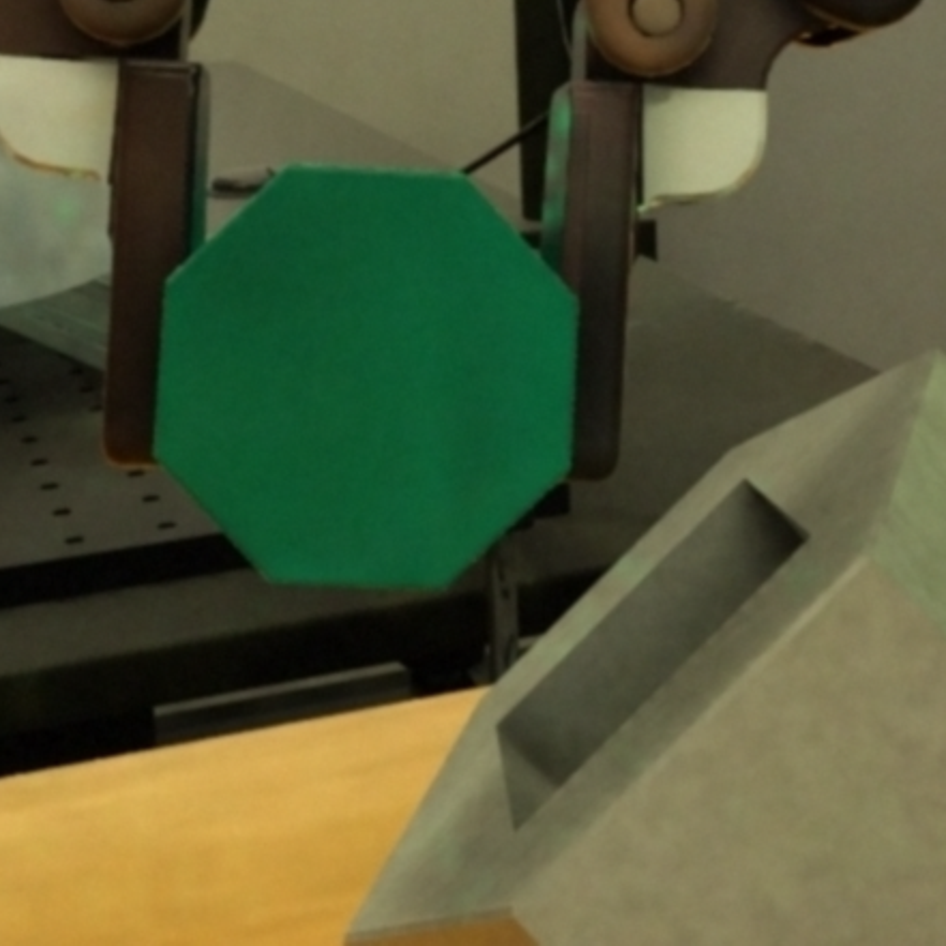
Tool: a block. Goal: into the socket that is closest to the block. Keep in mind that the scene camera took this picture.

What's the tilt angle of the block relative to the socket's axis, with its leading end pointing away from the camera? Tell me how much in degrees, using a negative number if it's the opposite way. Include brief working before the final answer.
If it were straight, the block would be seen about 82° from end-on
It's seen about 81° from end-on
Its rear end leans 82 - 81 = 1° closer to the camera, so its leading end points farther from the camera
=> 1
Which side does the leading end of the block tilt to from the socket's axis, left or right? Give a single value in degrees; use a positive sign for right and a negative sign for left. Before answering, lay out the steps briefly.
Leading end at [494, 499]
30 mm back along its center line: [286, 275]
If it were straight, that would be at [280, 280]
The difference has a component of 7.4 px right
At about 10.32 px/mm, that's 7.4 / 10.32 = 0.7 mm
Its rear end leans asin(0.7 / 30) = 1° that way, so its leading end points left
=> -1
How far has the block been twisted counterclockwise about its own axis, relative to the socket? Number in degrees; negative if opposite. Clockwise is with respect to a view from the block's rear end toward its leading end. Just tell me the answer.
1
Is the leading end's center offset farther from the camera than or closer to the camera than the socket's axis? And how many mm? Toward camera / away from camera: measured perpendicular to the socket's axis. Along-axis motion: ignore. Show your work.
Leading end at [494, 499], socket at [640, 638]
Gap along the axis ≈ 22.4 mm
Pushed straight in, it lands at [652, 661]
Its miss has a component of 24.3 px closer to the camera
Scale that way ≈ 2.33 px/mm
Offset = 24.3 / 2.33 = 10.4 mm
=> closer, 10.4 mm
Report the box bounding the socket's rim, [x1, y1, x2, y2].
[495, 477, 812, 833]
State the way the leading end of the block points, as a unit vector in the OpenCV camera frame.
[0.68, 0.74, 0.04]
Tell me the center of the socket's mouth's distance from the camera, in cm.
22.9 cm
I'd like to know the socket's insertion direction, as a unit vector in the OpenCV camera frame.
[0.70, 0.72, 0.03]
